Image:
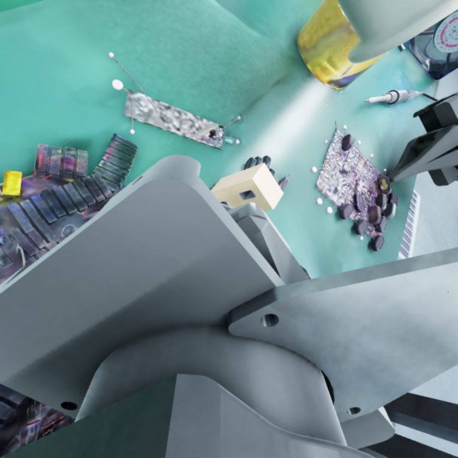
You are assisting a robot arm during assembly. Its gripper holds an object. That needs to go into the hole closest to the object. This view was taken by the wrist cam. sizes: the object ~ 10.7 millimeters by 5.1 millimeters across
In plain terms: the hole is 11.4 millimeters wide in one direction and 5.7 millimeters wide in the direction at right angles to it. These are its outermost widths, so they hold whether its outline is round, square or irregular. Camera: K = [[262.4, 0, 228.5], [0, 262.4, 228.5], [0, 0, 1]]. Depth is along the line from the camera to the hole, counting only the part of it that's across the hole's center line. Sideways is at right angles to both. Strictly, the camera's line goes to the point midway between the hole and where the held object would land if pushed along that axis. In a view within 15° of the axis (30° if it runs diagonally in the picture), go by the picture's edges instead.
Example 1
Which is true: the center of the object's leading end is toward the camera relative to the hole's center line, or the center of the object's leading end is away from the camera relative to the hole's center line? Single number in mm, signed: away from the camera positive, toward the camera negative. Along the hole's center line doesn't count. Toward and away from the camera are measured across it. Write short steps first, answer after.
Leading end at (226, 203), hole at (247, 195)
Gap along the axis ≈ 17.6 mm
Pushed straight in, it lands at (240, 185)
Its miss has a component of 3.5 px toward the camera
Scale that way ≈ 1.01 px/mm
Offset = 3.5 / 1.01 = 3.5 mm
=> -3.5

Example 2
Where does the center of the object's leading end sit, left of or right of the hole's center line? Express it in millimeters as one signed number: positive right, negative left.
-7.1

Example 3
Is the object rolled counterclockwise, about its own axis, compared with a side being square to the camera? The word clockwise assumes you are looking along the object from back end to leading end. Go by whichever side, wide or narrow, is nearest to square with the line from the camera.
no

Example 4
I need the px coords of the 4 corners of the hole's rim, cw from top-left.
(238, 193), (251, 189), (256, 196), (243, 200)

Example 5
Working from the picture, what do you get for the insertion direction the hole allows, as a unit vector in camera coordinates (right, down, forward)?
[0.50, -0.70, 0.51]
